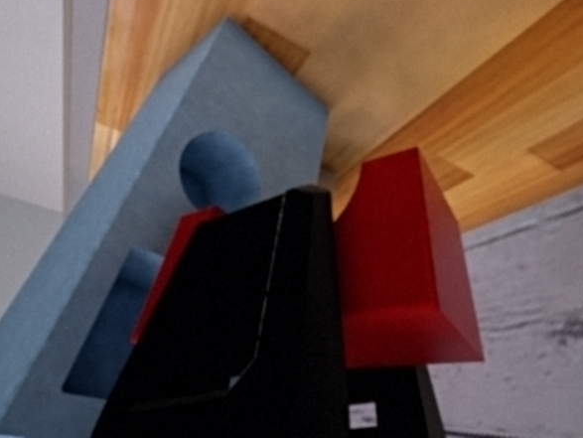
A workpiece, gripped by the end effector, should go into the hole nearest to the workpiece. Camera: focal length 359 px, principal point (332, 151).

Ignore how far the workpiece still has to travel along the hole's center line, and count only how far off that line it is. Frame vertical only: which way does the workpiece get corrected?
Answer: Toward the bottom
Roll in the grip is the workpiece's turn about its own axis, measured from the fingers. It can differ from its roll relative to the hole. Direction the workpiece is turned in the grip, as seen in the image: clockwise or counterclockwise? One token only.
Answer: clockwise
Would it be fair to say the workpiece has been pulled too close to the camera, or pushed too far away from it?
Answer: pushed
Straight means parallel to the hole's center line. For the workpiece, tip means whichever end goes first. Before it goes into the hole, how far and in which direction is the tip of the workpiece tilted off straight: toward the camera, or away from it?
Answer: 11.7° toward the camera
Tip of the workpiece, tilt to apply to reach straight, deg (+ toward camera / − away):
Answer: -11.7°
